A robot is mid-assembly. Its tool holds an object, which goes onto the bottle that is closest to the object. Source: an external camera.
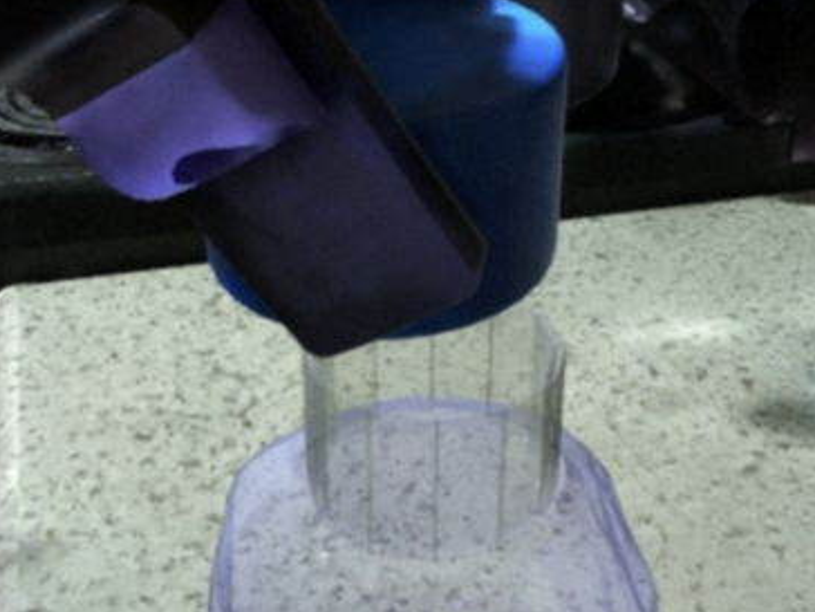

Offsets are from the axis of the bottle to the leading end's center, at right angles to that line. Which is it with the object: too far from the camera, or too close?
Too close to the camera, 13.1 mm.
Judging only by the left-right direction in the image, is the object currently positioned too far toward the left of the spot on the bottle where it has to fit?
Yes
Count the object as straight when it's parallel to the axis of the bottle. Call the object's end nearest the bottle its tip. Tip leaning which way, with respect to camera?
Away from the camera.
